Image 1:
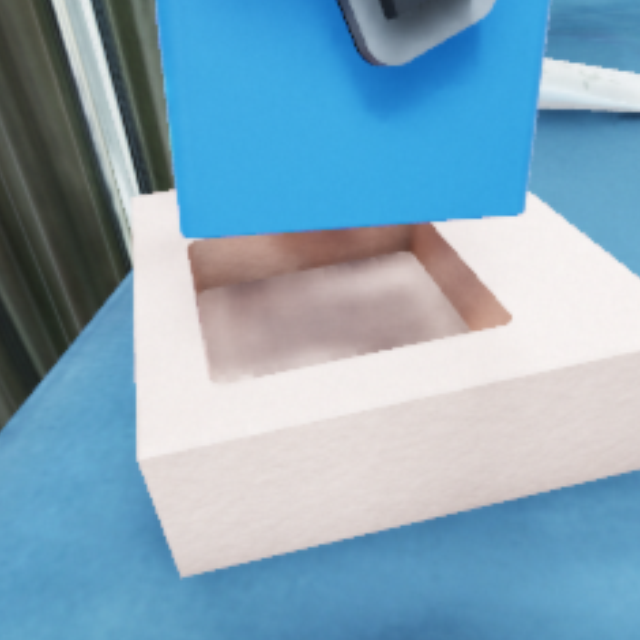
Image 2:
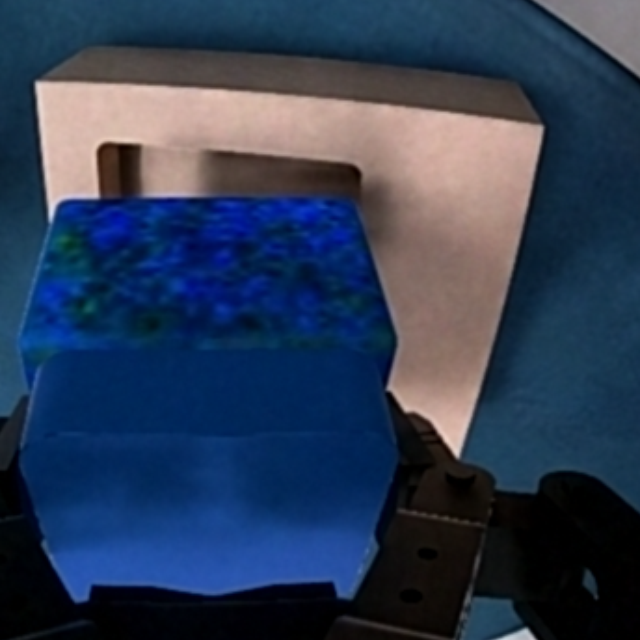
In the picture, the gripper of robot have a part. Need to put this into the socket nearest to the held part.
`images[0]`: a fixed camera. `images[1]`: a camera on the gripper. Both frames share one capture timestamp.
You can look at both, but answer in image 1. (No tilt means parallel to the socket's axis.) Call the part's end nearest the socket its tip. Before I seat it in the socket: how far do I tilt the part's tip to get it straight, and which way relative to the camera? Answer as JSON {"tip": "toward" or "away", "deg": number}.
{"tip": "away", "deg": 14}
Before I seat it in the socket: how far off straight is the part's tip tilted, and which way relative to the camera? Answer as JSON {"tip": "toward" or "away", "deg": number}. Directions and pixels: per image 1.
{"tip": "toward", "deg": 14}
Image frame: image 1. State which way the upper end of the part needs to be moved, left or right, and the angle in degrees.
Left, 4 degrees
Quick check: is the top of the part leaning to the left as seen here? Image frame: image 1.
No.
